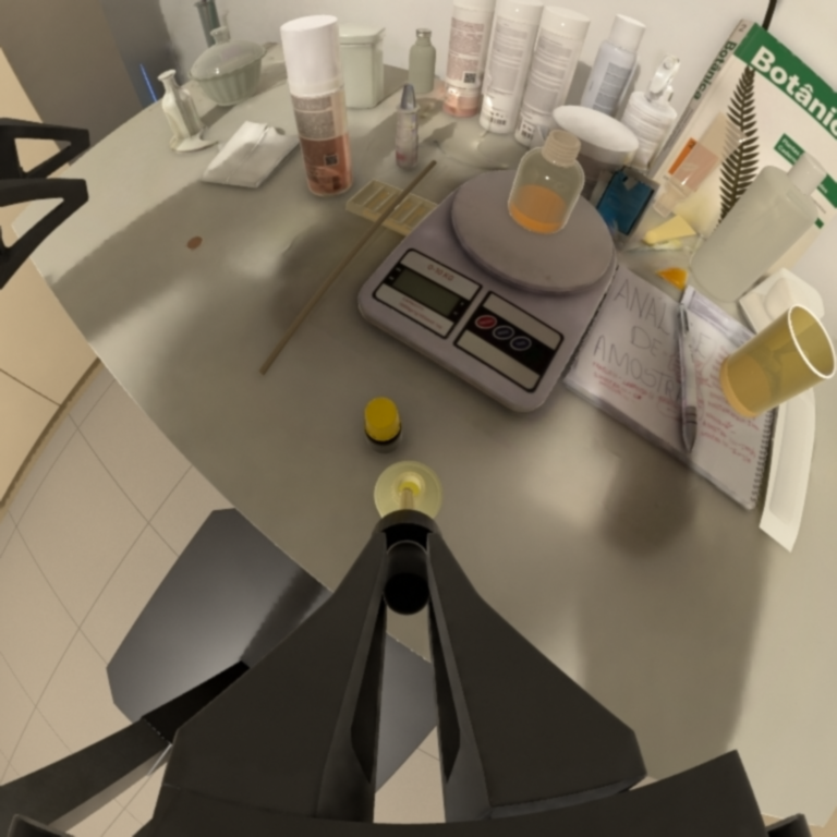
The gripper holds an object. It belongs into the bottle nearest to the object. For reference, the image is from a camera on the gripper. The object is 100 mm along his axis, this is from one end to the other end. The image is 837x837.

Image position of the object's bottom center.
[406, 491]

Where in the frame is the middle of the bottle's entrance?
[409, 486]

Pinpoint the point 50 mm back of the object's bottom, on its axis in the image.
[406, 530]

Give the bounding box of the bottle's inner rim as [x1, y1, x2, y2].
[398, 475, 420, 497]

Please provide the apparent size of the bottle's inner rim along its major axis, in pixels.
22 px

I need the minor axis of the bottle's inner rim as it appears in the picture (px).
21 px

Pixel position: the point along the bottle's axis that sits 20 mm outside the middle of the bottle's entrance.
[410, 479]

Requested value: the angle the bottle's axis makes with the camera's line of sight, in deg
9°

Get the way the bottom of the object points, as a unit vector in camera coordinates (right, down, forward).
[-0.03, -0.10, 1.00]

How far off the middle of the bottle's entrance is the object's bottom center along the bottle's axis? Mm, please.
Can't tell exactly from nearly end-on: roughly 16 to 38 mm. A look from the side would help.

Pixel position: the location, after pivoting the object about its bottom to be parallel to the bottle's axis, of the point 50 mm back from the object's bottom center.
[408, 469]

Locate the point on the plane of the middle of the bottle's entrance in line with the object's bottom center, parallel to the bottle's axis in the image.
[406, 497]

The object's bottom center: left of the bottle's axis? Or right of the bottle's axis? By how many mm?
left, 2 mm

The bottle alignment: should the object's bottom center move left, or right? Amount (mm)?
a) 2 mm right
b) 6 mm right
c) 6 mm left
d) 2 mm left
a

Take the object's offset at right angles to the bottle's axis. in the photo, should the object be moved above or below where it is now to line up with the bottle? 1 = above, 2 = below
1

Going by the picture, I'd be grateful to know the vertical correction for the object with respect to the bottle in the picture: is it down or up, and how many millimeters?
Up, 6 mm

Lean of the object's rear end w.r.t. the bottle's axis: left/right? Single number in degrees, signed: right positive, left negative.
-1

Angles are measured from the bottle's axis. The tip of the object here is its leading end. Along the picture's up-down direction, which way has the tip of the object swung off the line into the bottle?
Upward

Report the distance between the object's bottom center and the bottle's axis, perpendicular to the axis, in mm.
6 mm
